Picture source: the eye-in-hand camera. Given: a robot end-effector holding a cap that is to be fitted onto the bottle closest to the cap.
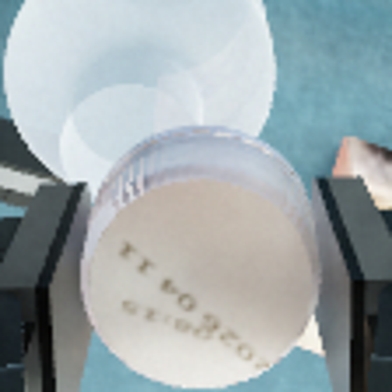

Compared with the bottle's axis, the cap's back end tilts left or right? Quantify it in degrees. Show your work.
Leading end at (201, 231)
10 mm back along its center line: (202, 259)
If it were straight, that would be at (203, 267)
The difference has a component of 1.5 px left
At about 7.23 px/mm, that's 1.5 / 7.23 = 0.2 mm
Its back end leans asin(0.2 / 10) = 1° that way, so its leading end points right
Final answer: 1° left

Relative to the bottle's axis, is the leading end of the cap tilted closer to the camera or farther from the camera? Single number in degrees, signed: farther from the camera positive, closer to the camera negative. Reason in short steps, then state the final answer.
Leading end at (201, 231)
10 mm back along its center line: (202, 259)
If it were straight, that would be at (203, 267)
The difference has a component of 7.7 px closer to the camera
At about 6.36 px/mm, that's 7.7 / 6.36 = 1.2 mm
Its back end leans asin(1.2 / 10) = 7° that way, so its leading end points farther from the camera
Final answer: 7

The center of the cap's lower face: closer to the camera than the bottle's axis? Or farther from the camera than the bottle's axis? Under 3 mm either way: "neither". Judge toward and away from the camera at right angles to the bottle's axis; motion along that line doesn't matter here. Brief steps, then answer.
Leading end at (201, 231), bottle at (131, 150)
Gap along the axis ≈ 32.9 mm
Pushed straight on, it lands at (198, 140)
Its miss has a component of 11.9 px closer to the camera
Scale that way ≈ 5.16 px/mm
Offset = 11.9 / 5.16 = 2.3 mm
Final answer: neither

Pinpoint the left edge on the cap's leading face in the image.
(89, 227)

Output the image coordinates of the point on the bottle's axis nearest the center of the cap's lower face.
(121, 243)
